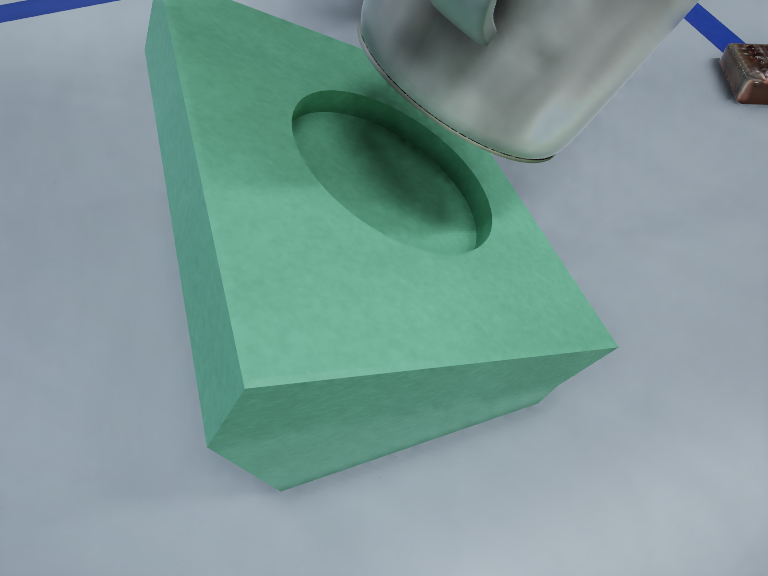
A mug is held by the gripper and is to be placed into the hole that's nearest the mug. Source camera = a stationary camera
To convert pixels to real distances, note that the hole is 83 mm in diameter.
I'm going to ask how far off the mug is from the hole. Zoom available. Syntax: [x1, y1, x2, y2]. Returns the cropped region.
[170, 10, 570, 410]
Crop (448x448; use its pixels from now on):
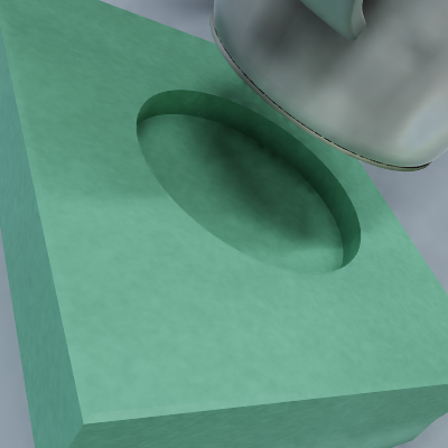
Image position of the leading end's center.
(327, 84)
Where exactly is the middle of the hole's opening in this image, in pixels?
(258, 174)
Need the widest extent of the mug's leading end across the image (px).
265 px
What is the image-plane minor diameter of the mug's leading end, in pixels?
88 px
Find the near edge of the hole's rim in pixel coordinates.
(215, 236)
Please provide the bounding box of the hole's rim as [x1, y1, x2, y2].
[136, 90, 360, 272]
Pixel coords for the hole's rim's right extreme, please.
(360, 247)
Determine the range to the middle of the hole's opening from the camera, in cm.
17.8 cm
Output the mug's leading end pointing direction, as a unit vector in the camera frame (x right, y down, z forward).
[-0.45, 0.60, 0.66]
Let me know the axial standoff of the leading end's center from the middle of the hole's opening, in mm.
33.7 mm
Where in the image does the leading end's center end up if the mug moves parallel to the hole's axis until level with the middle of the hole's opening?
(267, 172)
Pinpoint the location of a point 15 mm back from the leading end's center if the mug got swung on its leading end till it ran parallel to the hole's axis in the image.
(359, 37)
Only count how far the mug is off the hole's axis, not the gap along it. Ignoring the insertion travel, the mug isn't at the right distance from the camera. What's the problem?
It's too far from the camera.
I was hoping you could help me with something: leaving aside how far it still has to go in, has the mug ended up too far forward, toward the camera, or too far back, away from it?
back
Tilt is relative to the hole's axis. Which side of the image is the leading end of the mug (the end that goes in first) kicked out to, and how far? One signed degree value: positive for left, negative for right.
-2°
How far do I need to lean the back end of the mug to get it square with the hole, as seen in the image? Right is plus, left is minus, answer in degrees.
2°
